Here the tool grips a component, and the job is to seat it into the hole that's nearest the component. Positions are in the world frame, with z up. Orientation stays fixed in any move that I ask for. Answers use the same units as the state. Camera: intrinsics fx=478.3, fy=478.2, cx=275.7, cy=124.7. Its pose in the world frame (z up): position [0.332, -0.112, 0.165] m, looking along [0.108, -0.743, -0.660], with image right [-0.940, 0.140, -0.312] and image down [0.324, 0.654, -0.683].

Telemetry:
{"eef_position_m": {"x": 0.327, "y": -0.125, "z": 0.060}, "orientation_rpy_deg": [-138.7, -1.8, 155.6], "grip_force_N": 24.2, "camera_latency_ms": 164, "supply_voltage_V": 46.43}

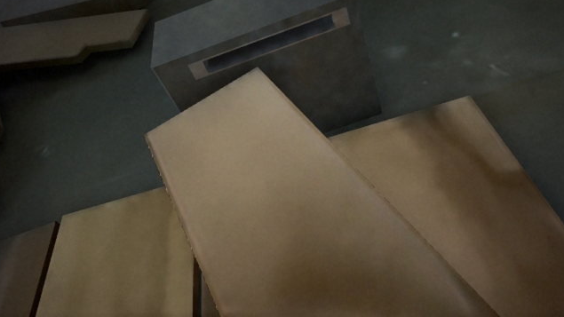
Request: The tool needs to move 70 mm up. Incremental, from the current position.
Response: {"x": 0.000, "y": 0.000, "z": 0.070}
